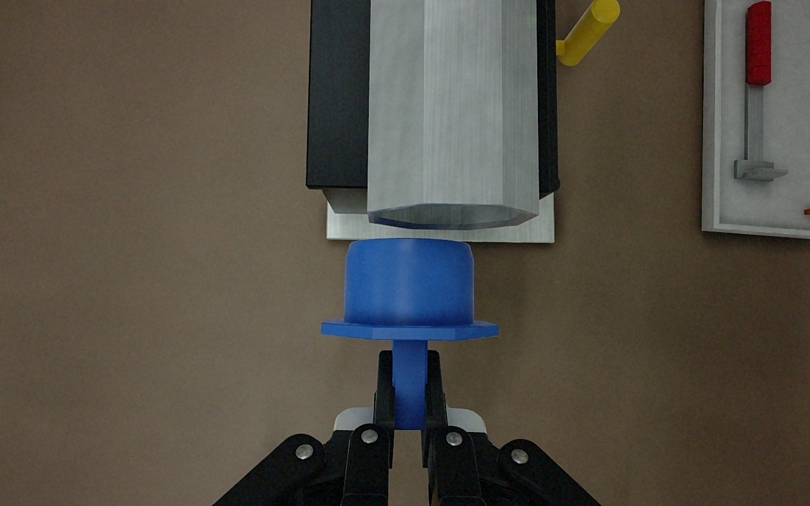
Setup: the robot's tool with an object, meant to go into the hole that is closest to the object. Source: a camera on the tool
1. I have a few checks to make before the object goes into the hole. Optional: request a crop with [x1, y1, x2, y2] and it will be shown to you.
[240, 120, 610, 490]
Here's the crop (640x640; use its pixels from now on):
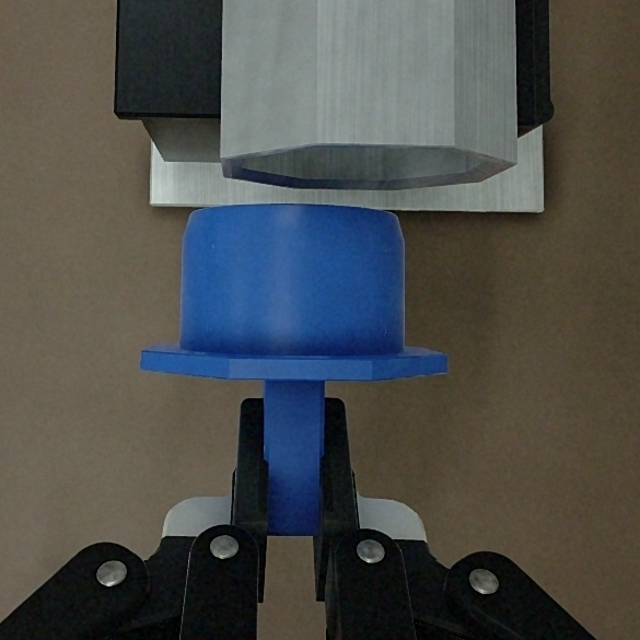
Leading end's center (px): [293, 216]
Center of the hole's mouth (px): [361, 171]
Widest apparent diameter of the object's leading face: 210 px
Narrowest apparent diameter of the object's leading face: 23 px
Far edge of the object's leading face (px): [297, 226]
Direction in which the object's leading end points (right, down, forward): [0.01, -1.00, 0.09]
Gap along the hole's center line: 8.4 mm
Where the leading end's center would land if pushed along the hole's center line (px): [294, 178]
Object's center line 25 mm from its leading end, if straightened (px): [292, 330]
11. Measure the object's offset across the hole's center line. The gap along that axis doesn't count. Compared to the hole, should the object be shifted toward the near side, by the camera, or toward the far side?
Toward the near side, 10.2 mm.
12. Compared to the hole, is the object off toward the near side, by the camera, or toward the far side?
Toward the far side, 10.2 mm.
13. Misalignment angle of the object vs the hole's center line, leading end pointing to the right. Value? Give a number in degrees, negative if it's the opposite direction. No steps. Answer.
0.2
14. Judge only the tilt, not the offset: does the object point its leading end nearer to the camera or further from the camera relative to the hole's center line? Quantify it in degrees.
0.6 degrees further
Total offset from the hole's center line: 17.6 mm
